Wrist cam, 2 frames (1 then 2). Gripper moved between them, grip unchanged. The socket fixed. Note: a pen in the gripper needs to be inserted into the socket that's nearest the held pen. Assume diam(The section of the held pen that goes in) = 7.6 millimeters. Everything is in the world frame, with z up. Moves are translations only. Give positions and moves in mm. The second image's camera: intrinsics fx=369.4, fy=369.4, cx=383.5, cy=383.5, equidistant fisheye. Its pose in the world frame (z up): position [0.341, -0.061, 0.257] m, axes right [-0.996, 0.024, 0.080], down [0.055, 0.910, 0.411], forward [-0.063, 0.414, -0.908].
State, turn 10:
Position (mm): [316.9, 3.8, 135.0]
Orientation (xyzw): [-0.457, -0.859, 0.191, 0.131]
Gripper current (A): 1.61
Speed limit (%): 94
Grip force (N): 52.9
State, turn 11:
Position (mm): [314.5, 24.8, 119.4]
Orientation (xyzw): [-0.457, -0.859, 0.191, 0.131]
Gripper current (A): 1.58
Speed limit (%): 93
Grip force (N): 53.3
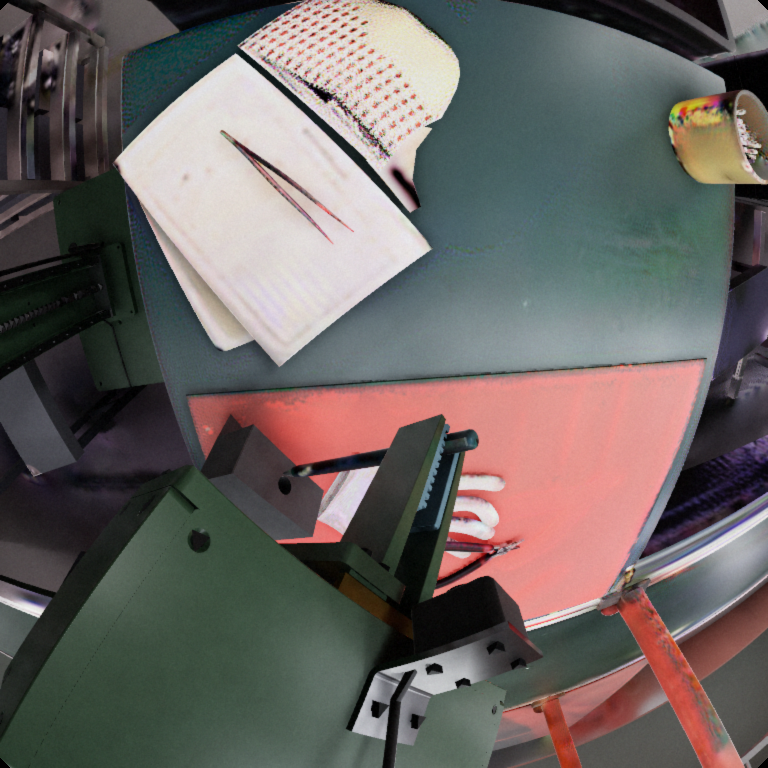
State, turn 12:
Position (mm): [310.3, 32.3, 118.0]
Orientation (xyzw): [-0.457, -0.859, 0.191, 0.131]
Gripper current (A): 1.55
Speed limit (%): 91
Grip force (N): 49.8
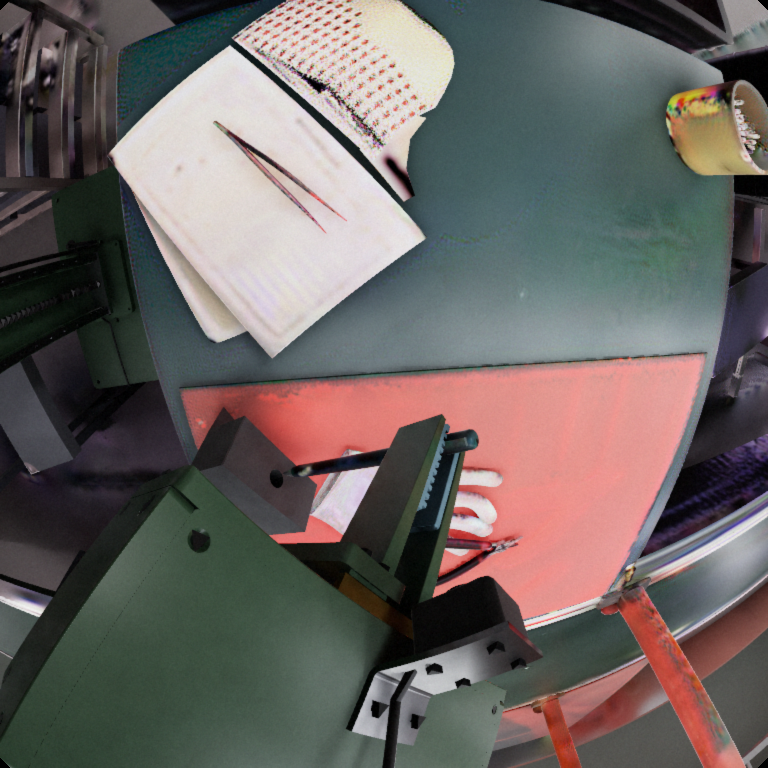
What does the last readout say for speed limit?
91%
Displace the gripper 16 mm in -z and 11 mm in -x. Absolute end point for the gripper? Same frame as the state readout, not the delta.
[299.3, 32.3, 102.0]
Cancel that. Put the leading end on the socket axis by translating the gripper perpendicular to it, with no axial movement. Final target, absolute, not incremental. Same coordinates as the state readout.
[311.4, 32.7, 121.7]
